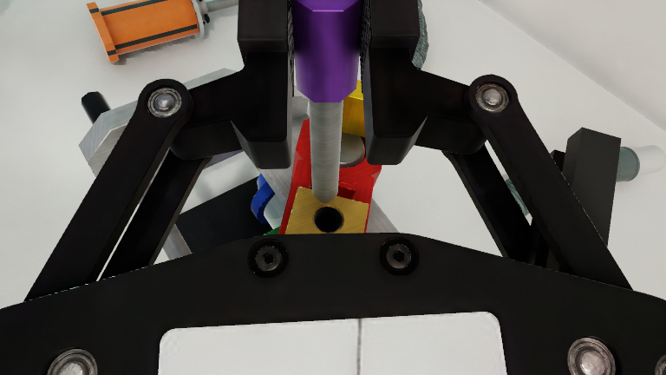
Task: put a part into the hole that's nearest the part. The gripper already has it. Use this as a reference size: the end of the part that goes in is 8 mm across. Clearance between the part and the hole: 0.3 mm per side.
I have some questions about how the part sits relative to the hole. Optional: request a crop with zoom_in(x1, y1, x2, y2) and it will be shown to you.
zoom_in(250, 130, 370, 250)
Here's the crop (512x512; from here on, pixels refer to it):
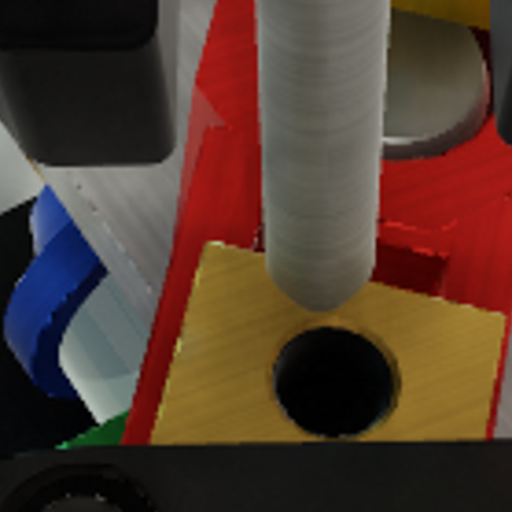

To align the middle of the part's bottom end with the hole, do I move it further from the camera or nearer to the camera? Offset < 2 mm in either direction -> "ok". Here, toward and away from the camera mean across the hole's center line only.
nearer

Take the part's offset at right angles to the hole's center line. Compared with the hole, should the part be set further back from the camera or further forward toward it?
Further forward

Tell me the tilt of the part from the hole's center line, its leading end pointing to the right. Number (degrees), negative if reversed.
+7

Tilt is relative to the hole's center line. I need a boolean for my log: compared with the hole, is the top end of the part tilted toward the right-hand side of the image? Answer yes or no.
no

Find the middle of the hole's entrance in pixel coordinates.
(333, 380)

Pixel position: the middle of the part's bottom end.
(319, 283)

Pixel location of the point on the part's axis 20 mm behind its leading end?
(321, 134)

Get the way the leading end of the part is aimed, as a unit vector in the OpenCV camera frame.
[-0.02, 0.51, 0.86]

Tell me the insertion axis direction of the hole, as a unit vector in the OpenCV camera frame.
[-0.15, 0.49, 0.86]

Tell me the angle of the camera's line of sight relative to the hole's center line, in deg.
27°

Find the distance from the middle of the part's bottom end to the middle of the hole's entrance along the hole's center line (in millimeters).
3.8 mm

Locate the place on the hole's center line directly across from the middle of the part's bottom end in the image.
(340, 357)

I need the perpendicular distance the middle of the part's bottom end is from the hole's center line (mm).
6.2 mm
